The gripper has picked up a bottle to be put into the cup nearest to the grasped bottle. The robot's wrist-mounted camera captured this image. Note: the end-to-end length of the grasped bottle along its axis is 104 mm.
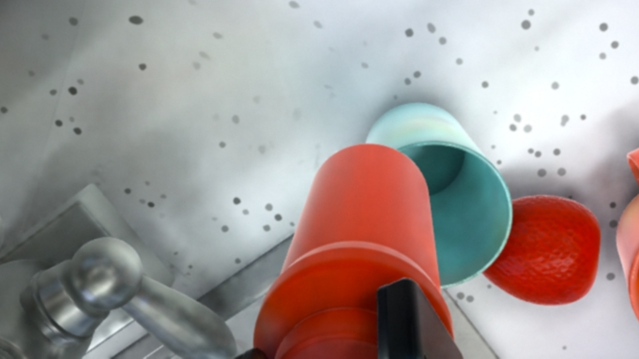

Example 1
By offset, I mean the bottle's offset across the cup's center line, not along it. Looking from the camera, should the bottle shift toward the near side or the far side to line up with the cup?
Far side
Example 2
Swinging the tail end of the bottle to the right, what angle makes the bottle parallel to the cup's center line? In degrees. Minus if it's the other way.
4
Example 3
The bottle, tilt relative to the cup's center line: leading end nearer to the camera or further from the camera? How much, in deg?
2° nearer
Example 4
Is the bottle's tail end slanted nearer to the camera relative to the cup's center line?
No
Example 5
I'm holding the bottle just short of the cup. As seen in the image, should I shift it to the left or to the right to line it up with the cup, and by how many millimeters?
To the right, 16 mm
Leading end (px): x=369, y=196
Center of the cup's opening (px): x=431, y=217
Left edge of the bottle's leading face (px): x=312, y=204
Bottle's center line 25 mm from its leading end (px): x=365, y=237
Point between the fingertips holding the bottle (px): x=344, y=357
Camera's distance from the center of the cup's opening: 26.4 cm
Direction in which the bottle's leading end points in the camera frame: [0.11, -0.34, 0.93]
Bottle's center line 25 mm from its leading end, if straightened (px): x=371, y=233
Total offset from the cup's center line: 2.6 cm
